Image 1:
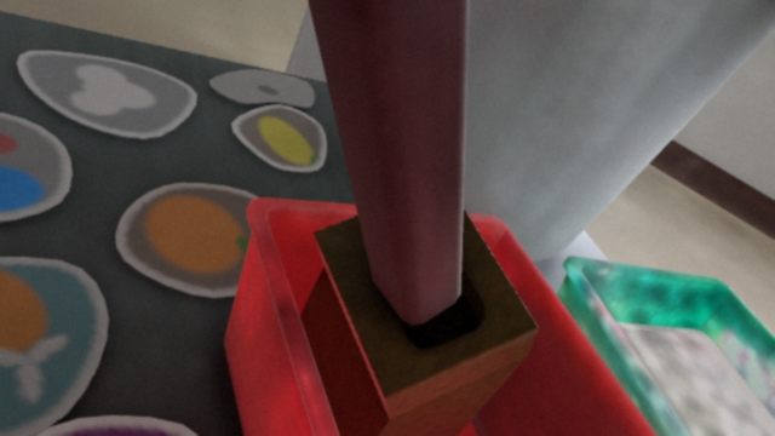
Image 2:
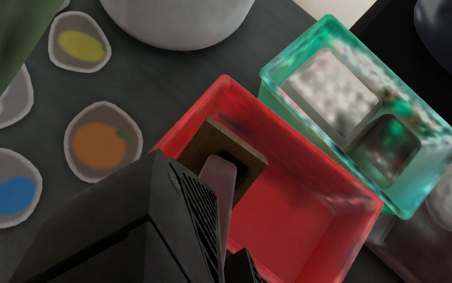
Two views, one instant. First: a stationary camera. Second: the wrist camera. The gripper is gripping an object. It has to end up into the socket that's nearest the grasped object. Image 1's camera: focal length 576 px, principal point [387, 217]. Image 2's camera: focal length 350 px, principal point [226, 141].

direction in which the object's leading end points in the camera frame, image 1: [0.09, 0.57, 0.82]
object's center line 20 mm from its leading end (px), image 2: [216, 181]
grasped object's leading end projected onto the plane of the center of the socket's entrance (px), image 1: [415, 283]

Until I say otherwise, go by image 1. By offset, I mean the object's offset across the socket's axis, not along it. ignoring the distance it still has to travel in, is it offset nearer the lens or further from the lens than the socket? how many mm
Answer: further from the lens, 3.2 mm

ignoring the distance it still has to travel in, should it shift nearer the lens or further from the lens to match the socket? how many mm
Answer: nearer the lens, 3.2 mm

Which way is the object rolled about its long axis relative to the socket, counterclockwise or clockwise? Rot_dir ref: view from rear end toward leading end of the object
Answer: counterclockwise

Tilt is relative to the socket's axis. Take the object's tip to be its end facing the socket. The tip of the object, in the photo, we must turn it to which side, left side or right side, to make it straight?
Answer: left

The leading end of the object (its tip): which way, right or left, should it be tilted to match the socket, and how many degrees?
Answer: Left, 2°
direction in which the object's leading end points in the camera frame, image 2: [0.07, -0.22, 0.97]
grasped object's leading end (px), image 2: [219, 170]

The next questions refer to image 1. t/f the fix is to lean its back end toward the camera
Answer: true

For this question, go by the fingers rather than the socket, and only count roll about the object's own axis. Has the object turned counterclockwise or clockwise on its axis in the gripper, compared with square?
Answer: counterclockwise
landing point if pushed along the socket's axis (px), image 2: [219, 170]
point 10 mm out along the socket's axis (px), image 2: [227, 176]
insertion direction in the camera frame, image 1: [0.06, 0.54, 0.84]
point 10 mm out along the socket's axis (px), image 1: [432, 276]
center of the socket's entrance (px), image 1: [432, 295]
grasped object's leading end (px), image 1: [415, 282]
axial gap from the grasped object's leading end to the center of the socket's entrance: 0.5 mm
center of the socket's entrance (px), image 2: [227, 171]
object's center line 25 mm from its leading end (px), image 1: [408, 224]

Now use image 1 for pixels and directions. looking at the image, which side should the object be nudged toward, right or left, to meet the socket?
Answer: right

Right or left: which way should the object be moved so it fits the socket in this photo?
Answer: right
